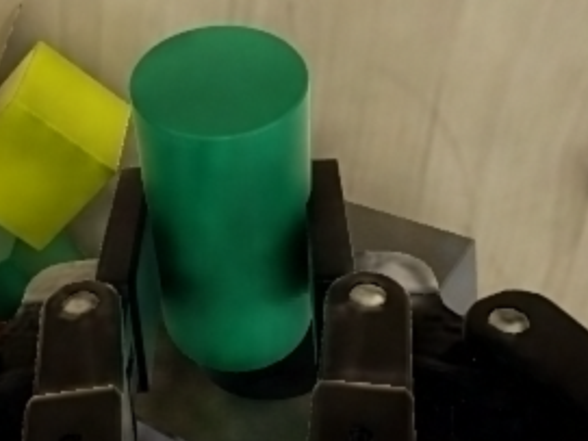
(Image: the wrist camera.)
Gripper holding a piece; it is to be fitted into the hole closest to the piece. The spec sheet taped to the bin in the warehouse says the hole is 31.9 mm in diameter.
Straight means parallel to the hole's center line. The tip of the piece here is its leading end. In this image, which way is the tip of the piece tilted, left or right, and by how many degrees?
Left, 3.1 degrees
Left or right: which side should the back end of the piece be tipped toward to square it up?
Left
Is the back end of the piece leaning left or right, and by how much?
Right, 3.1°
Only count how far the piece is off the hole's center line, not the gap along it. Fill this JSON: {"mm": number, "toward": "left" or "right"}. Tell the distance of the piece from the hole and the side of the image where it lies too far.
{"mm": 6.1, "toward": "left"}
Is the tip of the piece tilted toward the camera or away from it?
away
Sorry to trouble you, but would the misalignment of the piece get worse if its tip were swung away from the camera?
Yes
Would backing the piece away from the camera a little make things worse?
Yes
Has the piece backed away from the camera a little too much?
Yes
